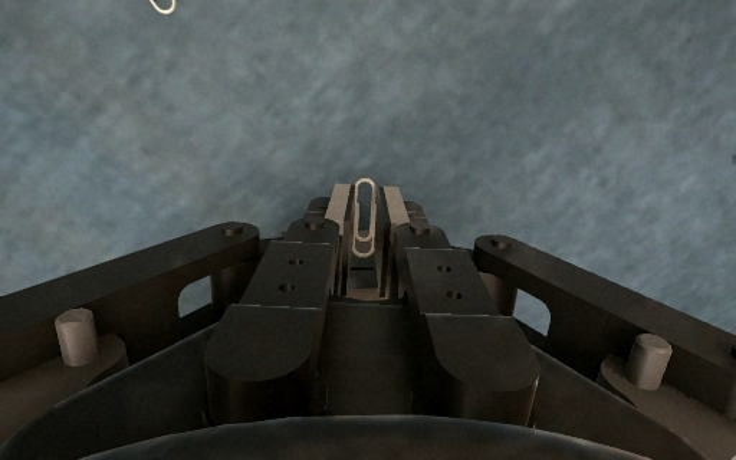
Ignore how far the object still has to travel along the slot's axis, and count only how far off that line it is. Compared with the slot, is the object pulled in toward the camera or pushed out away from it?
Pushed out
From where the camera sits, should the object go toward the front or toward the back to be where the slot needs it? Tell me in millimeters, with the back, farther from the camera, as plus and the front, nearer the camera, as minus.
-4.0 mm
